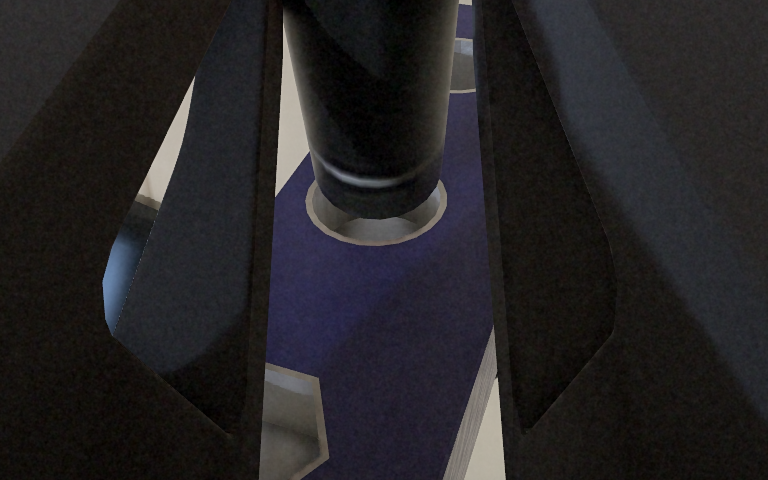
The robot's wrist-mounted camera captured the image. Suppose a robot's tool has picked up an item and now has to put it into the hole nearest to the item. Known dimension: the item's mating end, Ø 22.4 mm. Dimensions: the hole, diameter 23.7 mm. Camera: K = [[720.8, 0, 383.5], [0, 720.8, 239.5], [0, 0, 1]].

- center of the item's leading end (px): (377, 167)
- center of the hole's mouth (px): (376, 197)
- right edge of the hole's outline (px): (440, 195)
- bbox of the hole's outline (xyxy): [311, 159, 440, 241]
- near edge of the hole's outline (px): (377, 241)
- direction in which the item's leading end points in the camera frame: [0.02, 0.43, 0.90]
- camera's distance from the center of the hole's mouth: 13.4 cm
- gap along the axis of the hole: 0.0081 m
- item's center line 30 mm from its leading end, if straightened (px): (372, 4)
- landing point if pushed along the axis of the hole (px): (378, 202)

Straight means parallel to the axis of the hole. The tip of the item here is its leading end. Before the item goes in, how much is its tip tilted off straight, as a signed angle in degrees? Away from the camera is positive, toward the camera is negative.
+22°

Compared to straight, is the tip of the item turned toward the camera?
No

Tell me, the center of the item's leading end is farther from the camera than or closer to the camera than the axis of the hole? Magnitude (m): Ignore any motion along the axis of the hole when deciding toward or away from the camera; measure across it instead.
closer, 0.0016 m

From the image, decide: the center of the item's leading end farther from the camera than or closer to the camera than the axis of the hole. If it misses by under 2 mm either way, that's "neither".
neither
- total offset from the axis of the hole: 0.0017 m
